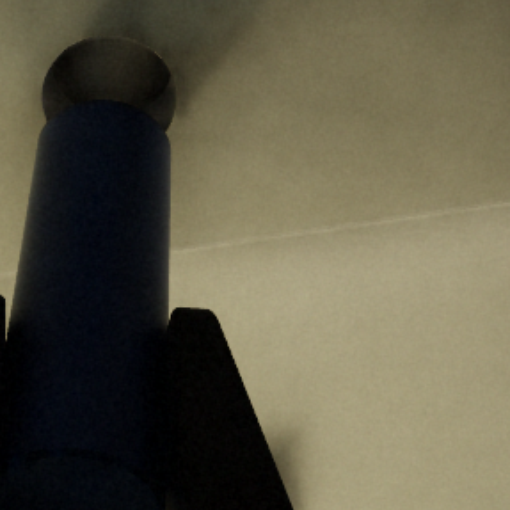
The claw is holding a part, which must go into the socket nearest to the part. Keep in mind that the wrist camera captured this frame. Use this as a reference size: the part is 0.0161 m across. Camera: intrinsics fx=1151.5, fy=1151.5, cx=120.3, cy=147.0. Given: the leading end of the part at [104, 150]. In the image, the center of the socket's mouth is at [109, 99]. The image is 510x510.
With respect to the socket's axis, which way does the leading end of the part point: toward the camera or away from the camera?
Toward
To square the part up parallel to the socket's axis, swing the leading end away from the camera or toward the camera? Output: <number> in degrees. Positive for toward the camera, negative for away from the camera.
-14.2
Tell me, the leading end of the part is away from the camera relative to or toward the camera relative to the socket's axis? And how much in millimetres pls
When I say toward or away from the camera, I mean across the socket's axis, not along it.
3.0 mm away
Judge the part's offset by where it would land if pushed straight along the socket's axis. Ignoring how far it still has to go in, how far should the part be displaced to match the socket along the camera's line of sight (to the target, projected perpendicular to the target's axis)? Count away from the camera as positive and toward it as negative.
-3.0 mm
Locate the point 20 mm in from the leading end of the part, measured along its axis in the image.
[93, 269]
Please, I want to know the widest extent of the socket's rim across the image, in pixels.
133
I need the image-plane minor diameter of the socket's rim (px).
122
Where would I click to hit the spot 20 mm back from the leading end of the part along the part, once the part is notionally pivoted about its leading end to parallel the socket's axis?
[98, 232]
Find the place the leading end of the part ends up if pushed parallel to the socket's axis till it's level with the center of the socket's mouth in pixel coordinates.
[106, 120]
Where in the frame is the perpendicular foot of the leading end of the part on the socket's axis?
[107, 128]
